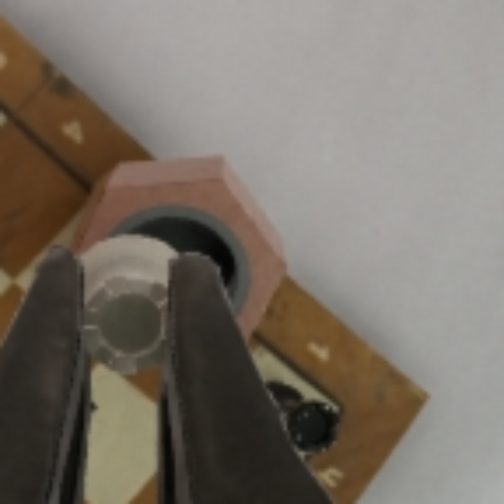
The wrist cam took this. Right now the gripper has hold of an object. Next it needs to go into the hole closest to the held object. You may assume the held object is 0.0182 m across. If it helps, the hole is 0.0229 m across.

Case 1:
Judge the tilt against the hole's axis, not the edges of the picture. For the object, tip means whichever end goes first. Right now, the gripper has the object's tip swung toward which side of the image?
Left

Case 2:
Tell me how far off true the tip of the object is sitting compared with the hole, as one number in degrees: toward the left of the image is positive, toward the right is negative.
3°

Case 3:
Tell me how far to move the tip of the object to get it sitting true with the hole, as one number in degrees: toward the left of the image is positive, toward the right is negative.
-3°

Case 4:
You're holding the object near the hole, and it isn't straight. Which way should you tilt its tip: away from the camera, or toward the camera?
toward

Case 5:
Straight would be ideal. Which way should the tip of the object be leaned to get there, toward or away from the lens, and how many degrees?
Toward the lens, 16°

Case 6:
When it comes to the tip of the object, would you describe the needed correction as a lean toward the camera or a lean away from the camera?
Toward

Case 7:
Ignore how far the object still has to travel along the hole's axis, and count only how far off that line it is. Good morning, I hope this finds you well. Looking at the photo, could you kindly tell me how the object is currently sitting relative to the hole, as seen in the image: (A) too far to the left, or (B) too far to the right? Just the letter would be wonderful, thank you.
A

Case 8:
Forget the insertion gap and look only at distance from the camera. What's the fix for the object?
Move it away from the camera.

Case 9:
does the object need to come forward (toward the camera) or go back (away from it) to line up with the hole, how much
back, 8.3 mm

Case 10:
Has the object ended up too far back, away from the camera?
No
